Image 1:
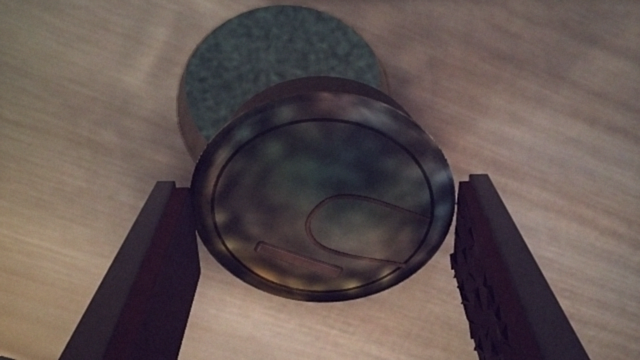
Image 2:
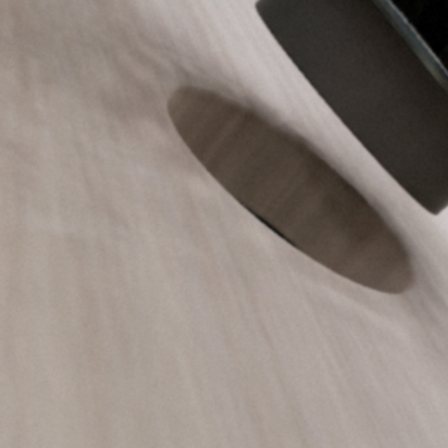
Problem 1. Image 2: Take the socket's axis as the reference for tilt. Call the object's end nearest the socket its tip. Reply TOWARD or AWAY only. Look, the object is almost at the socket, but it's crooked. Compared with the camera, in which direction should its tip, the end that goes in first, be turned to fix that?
AWAY

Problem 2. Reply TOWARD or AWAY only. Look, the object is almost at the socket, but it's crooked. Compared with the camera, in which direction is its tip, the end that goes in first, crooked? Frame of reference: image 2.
TOWARD

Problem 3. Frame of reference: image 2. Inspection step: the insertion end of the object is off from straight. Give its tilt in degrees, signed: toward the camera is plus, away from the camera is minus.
6°

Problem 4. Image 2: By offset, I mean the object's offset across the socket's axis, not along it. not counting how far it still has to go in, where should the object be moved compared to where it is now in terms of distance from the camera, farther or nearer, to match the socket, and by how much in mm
nearer, 10.4 mm

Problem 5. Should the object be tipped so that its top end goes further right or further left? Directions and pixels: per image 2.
left
